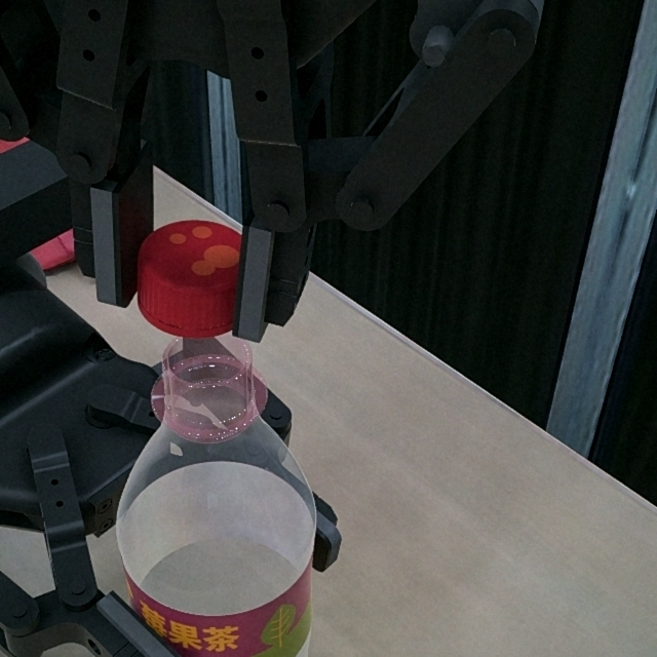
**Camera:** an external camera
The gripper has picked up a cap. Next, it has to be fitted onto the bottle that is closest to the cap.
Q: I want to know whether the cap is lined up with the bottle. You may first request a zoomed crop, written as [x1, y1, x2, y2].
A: [60, 180, 360, 480]
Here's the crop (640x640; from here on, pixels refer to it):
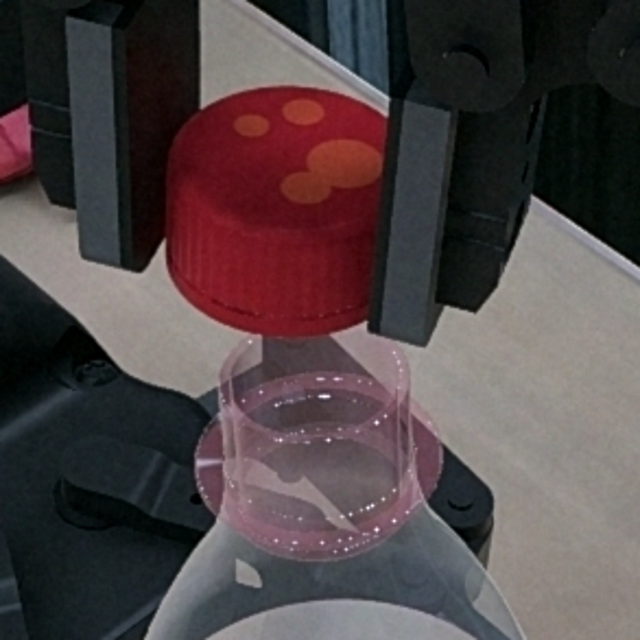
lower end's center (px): (288, 256)
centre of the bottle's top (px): (314, 375)
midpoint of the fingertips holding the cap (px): (281, 215)
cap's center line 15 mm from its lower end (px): (292, 159)
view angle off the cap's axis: 49°
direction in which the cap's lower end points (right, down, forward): [-0.11, 0.73, 0.67]
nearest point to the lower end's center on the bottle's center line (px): (301, 231)
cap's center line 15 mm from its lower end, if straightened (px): (279, 157)
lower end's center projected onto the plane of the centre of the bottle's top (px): (302, 400)
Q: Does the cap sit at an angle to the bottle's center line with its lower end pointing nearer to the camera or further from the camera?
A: further
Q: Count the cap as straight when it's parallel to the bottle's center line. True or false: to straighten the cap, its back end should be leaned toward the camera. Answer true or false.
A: false
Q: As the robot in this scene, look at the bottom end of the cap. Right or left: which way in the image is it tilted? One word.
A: left
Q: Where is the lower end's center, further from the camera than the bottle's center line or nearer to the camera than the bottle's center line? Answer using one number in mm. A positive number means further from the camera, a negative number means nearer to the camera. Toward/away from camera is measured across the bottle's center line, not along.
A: -4.6
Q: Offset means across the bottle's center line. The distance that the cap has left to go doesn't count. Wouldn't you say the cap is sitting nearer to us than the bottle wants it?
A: Yes
